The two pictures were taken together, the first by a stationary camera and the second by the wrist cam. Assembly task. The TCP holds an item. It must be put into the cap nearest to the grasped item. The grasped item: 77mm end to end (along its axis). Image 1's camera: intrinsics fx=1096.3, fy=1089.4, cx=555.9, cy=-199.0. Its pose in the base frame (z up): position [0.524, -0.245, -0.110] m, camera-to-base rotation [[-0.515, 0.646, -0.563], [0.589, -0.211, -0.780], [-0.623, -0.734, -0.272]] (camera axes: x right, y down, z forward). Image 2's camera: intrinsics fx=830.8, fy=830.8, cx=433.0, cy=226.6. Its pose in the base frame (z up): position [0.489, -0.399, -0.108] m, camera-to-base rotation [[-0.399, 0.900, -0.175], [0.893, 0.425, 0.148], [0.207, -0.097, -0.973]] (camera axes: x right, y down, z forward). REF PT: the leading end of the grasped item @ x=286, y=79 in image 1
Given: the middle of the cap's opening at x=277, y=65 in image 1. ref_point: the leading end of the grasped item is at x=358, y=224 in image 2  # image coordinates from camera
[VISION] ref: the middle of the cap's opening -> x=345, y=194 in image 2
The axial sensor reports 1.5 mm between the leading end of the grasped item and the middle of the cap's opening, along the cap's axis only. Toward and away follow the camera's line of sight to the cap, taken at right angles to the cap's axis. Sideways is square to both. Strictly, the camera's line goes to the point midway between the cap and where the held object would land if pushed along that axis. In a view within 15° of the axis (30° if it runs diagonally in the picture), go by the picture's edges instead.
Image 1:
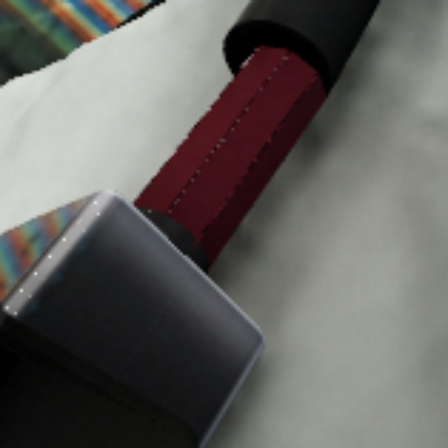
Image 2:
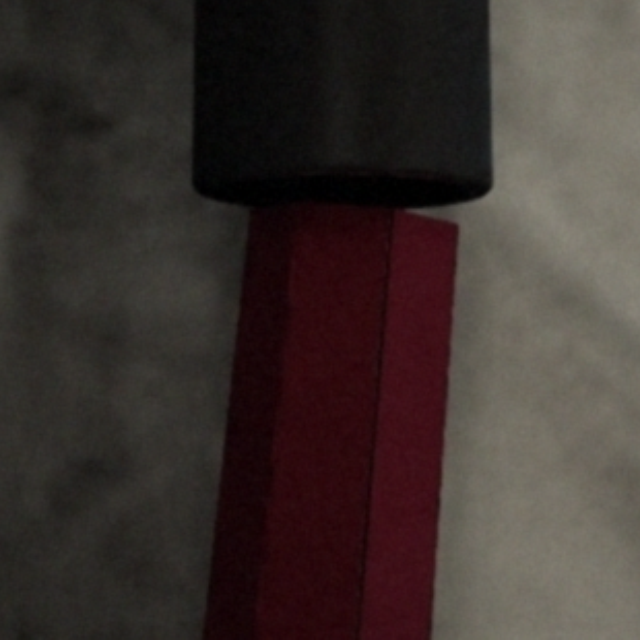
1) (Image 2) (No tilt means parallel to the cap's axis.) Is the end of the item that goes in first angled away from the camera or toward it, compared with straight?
away
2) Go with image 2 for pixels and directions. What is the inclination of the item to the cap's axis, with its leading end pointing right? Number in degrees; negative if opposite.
5
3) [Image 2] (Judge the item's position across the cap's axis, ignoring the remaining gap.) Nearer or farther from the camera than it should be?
farther
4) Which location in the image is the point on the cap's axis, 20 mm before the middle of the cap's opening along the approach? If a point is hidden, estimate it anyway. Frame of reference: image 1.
x=208, y=175
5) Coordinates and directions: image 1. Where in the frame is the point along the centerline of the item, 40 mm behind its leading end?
x=98, y=331
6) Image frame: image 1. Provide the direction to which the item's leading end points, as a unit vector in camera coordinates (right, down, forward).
[0.33, -0.50, 0.80]
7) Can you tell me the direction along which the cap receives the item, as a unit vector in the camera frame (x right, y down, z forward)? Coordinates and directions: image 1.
[0.22, -0.50, 0.84]
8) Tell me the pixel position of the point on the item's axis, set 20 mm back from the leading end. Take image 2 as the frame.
x=326, y=578
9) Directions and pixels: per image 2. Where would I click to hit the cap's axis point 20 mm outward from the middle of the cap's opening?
x=344, y=555
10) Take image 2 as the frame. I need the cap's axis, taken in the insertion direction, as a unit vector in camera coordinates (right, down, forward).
[-0.01, -1.00, 0.10]
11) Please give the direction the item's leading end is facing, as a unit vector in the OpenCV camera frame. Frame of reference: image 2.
[0.07, -0.98, 0.17]
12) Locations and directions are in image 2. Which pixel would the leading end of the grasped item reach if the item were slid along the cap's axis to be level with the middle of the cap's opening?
x=358, y=198
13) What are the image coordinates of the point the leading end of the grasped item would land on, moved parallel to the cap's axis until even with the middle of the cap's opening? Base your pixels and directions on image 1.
x=290, y=72
